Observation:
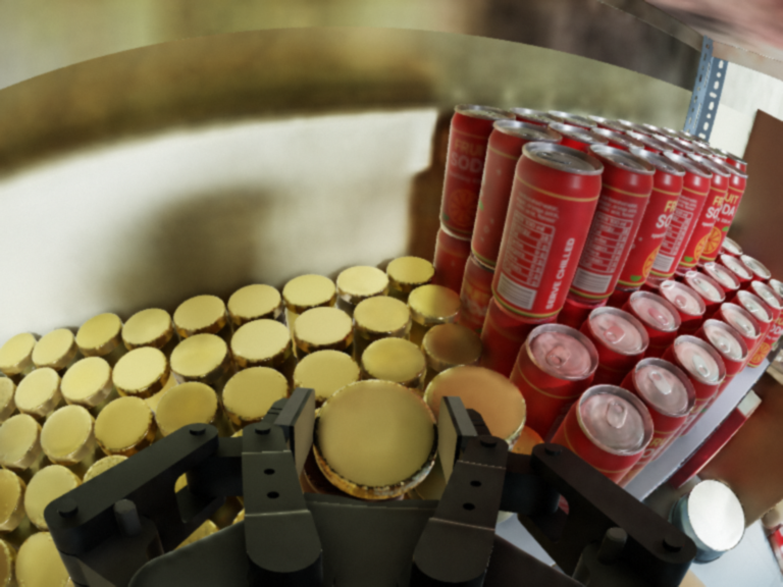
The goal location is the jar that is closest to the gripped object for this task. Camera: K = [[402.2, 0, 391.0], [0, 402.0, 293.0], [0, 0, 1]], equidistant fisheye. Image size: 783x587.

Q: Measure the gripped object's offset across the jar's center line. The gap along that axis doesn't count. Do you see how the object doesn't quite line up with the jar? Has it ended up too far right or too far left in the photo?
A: It's ended up too far right.
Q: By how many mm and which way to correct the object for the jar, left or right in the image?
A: 10.0 mm left
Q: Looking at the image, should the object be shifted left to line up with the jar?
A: Yes
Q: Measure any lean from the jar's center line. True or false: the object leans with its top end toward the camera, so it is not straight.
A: True
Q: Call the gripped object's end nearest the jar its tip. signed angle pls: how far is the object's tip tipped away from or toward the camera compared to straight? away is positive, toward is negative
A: +7°
